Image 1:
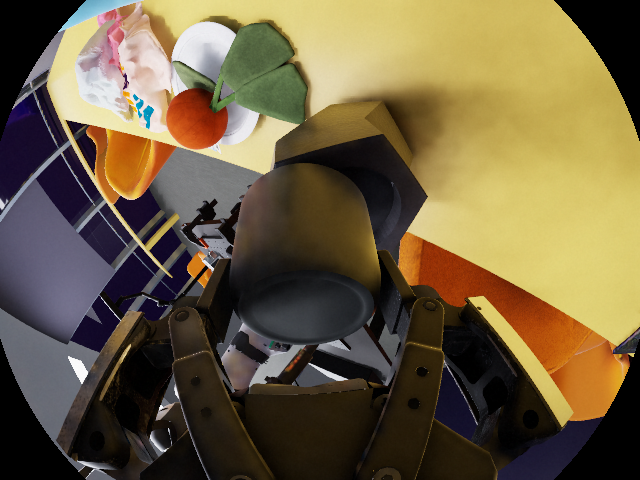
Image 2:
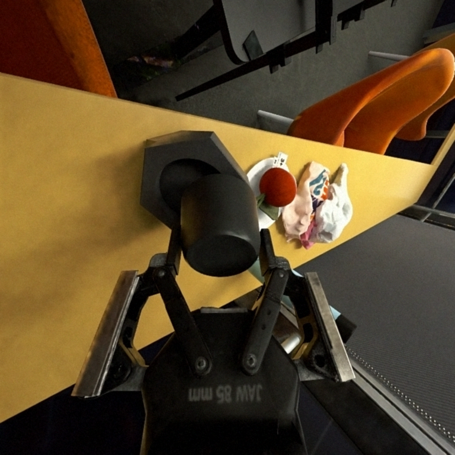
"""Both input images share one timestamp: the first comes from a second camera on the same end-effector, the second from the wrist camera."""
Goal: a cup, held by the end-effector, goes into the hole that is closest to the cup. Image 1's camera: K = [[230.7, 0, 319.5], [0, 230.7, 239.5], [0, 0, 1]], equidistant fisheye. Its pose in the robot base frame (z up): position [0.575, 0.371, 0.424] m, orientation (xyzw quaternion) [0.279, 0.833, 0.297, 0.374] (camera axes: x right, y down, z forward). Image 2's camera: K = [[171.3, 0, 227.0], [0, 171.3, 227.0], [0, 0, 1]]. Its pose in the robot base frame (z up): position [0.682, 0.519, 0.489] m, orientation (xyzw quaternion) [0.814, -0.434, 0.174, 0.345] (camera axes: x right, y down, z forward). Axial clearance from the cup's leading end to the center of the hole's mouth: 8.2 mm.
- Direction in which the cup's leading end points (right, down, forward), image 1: [-0.08, -0.62, 0.78]
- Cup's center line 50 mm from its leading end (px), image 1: (306, 283)
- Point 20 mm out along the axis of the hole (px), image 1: (353, 239)
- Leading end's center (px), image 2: (219, 207)
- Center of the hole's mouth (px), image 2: (193, 196)
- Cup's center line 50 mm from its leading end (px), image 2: (220, 241)

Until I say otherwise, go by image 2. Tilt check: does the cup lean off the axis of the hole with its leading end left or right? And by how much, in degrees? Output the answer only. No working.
Left, 5 deg
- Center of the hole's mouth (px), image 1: (346, 219)
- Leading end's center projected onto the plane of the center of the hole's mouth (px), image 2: (219, 204)
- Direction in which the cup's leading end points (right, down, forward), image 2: [-0.05, -0.67, 0.74]
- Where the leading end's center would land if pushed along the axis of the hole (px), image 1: (302, 215)

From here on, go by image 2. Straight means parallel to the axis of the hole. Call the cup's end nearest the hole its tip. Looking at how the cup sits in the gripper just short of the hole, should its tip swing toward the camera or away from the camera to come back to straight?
Its tip should swing 6° away from the camera.

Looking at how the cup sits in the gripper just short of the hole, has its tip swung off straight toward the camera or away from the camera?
Its tip has swung 6° toward the camera.

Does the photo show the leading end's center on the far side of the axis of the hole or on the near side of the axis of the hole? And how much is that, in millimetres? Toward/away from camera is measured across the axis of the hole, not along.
Far side, 1.3 mm

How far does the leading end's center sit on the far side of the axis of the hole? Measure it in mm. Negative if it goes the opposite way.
1.3
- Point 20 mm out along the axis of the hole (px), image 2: (189, 205)
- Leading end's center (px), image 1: (304, 223)

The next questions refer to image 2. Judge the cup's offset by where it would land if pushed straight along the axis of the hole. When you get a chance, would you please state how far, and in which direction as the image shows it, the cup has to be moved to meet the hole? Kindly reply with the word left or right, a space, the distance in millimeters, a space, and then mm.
left 30.4 mm

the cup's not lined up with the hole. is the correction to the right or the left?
to the left

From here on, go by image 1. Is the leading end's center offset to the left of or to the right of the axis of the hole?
Left

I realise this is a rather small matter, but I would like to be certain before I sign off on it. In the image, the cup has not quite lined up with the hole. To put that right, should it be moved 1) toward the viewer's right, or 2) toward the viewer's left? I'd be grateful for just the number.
1

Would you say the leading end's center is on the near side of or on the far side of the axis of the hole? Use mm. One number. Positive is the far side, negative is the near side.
-13.1
